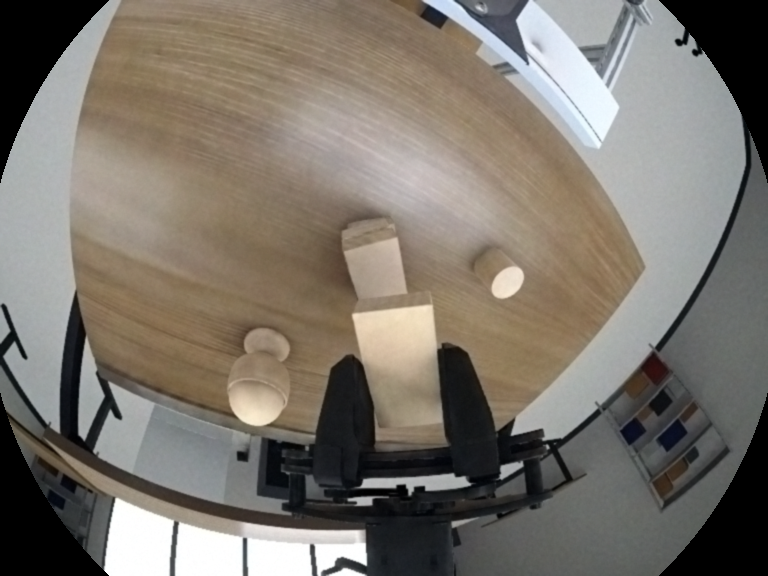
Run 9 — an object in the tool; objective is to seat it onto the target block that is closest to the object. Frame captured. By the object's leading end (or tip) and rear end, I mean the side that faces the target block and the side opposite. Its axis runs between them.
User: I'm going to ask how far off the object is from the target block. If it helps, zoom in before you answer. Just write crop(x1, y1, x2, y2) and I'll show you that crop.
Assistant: crop(250, 200, 520, 470)
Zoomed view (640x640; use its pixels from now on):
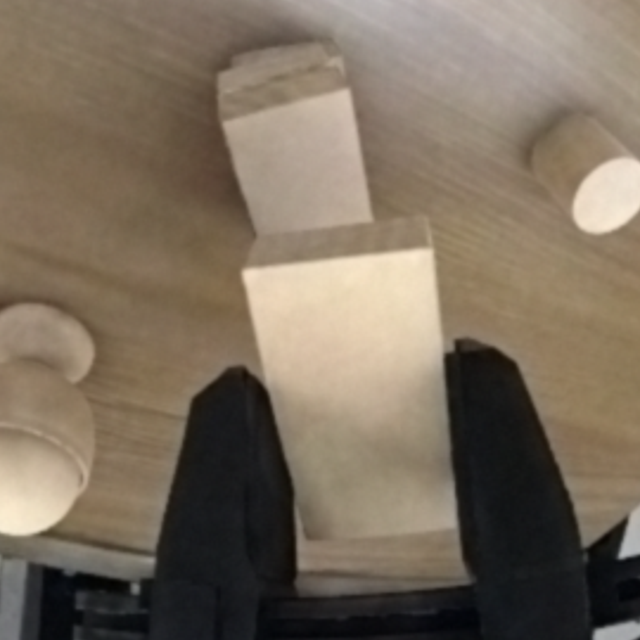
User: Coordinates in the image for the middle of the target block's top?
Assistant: (310, 213)
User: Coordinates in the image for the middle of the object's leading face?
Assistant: (363, 372)
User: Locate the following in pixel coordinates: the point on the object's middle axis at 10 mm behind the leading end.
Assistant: (362, 403)
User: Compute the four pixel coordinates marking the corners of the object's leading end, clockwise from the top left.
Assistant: (255, 235), (426, 213), (451, 480), (312, 492)
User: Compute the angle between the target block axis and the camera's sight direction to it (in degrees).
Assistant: 34
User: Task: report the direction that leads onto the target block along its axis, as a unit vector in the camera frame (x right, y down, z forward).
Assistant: [-0.16, -0.53, 0.83]
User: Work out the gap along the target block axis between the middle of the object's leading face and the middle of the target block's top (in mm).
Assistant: 48.9
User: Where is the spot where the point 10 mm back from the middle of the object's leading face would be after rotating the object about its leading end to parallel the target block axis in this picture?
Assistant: (375, 412)
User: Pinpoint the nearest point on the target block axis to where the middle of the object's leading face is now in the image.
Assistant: (351, 357)
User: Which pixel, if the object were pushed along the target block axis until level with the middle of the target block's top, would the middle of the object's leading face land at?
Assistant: (320, 228)
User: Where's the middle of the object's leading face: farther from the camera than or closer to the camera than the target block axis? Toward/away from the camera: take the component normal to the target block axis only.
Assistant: farther
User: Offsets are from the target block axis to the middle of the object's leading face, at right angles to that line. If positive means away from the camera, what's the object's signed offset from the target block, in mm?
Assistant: +5.0 mm
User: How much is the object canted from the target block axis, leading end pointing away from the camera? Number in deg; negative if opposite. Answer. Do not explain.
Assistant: 18
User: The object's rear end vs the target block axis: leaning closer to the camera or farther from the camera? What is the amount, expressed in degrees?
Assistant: 18 degrees closer
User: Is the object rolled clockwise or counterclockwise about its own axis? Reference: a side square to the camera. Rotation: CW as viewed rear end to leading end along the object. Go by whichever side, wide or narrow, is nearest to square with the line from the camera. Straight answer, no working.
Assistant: counterclockwise
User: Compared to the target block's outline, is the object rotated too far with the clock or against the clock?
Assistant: with
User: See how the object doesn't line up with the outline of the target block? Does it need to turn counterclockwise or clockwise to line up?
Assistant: counterclockwise
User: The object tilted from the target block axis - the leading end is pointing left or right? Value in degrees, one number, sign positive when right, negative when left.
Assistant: 10
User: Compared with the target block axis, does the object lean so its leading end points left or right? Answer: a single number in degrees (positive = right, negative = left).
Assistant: 10
